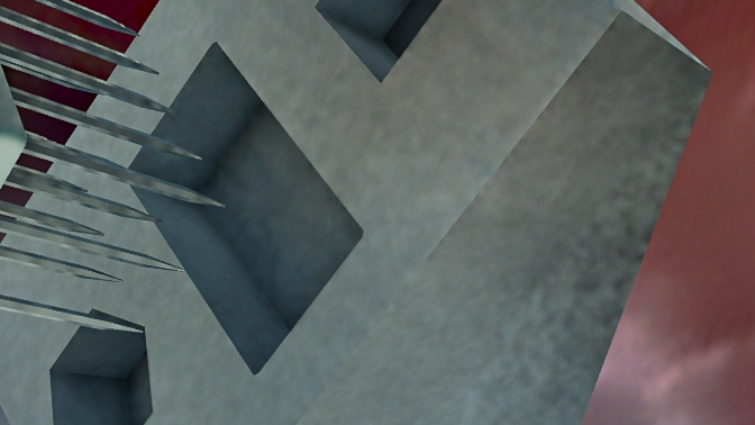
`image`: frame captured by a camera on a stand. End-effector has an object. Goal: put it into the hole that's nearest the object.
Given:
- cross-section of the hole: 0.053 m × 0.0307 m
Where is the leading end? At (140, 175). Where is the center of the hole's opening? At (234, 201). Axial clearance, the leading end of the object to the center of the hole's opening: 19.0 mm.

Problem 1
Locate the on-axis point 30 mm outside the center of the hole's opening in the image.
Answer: (77, 157)
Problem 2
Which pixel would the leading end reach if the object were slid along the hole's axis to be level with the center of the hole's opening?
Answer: (235, 202)
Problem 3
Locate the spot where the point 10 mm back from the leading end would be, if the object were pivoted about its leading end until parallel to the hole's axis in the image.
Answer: (84, 160)
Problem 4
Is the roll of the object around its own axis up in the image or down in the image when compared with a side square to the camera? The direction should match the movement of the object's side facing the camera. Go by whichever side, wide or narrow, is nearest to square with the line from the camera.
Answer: down
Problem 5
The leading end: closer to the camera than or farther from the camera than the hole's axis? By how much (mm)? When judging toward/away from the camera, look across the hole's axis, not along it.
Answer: 0.3 mm closer
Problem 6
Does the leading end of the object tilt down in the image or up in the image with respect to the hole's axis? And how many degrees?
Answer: 2 degrees down
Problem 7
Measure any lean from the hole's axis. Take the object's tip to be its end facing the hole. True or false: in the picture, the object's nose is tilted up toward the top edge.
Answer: False
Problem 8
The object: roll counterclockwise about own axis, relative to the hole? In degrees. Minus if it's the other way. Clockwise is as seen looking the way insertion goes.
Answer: -1
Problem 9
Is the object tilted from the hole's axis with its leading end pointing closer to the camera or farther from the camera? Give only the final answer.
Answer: closer
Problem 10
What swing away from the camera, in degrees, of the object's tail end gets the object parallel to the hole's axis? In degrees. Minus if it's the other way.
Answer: -9
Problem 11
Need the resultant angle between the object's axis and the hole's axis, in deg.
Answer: 10
